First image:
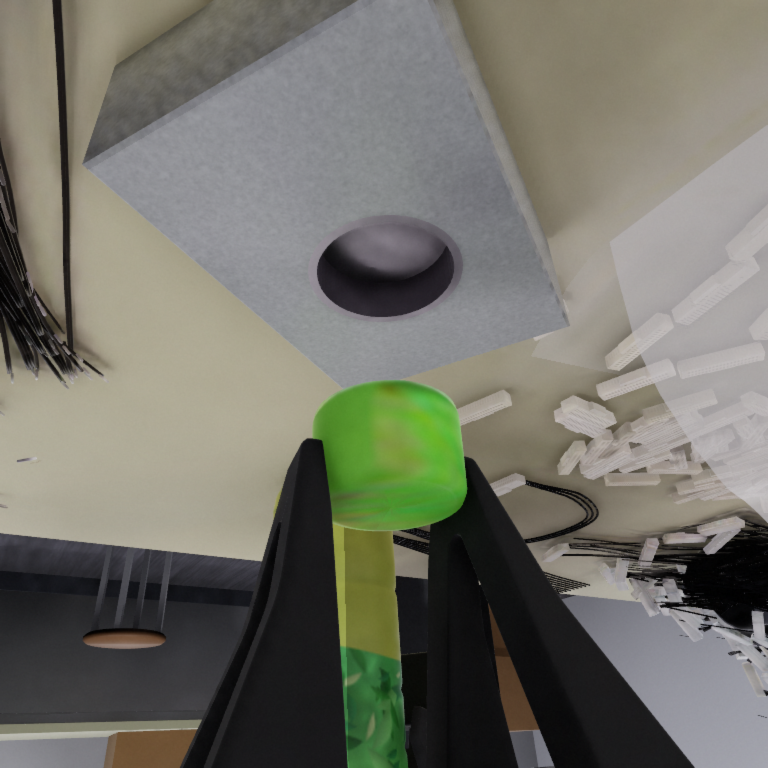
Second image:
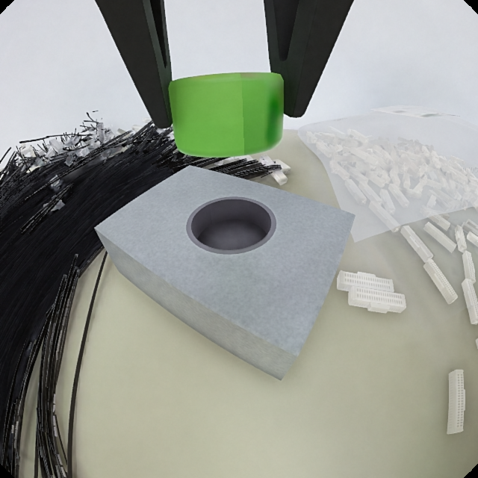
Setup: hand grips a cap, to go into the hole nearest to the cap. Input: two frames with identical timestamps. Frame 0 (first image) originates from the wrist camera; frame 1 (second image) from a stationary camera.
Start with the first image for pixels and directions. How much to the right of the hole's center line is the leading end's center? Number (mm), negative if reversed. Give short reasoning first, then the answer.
Leading end at (385, 419), hole at (385, 274)
Gap along the axis ≈ 34.6 mm
Pushed straight in, it lands at (378, 291)
Its miss has a component of 8.5 px to the left
Scale that way ≈ 4.28 px/mm
Offset = 8.5 / 4.28 = 2.0 mm
Final answer: -2.0
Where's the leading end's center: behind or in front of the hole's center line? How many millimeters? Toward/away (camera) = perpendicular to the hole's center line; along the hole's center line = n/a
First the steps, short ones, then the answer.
The first image: leading end at (385, 419), hole at (385, 274)
The second image: leading end at (229, 139), hole at (231, 221)
Let g be the gap along the axis, d the offset away from the first image's camera, and s the offset to the right in the first image
s ≈ -2.0 mm
In the first image it looks 29.6 mm out along the axis: 0.74 g + 0.67 d + 0.01 s = 29.6
In the second image it looks 23.3 mm out along the axis: 0.78 g - 0.55 d + 0.29 s = 23.3
Solving: g = 34.7 mm, d = 5.8 mm
Final answer: Behind, 5.8 mm
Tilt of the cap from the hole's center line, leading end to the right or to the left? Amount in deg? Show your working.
Leading end at (385, 419)
10 mm back along its center line: (388, 463)
If it were straight, that would be at (388, 464)
The difference has a component of 0.3 px to the right
At about 5.05 px/mm, that's 0.3 / 5.05 = 0.1 mm
Its tail end leans asin(0.1 / 10) = 1° that way, so its leading end points to the left
Final answer: Left, 1 degree
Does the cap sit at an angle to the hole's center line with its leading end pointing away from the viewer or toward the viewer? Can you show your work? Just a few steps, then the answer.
Leading end at (385, 419)
10 mm back along its center line: (388, 463)
If it were straight, that would be at (388, 464)
The difference has a component of 0.7 px toward the viewer
At about 2.07 px/mm, that's 0.7 / 2.07 = 0.3 mm
Its tail end leans asin(0.3 / 10) = 2° that way, so its leading end points away from the viewer
Final answer: Away
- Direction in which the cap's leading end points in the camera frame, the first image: [-0.05, -0.83, 0.55]
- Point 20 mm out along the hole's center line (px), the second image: (227, 175)
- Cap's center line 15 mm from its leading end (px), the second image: (225, 88)
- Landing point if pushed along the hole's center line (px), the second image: (234, 231)
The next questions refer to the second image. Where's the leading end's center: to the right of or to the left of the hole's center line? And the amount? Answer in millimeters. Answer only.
Right, 1.0 mm
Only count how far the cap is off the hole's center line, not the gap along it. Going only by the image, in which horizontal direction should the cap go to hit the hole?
Leftward
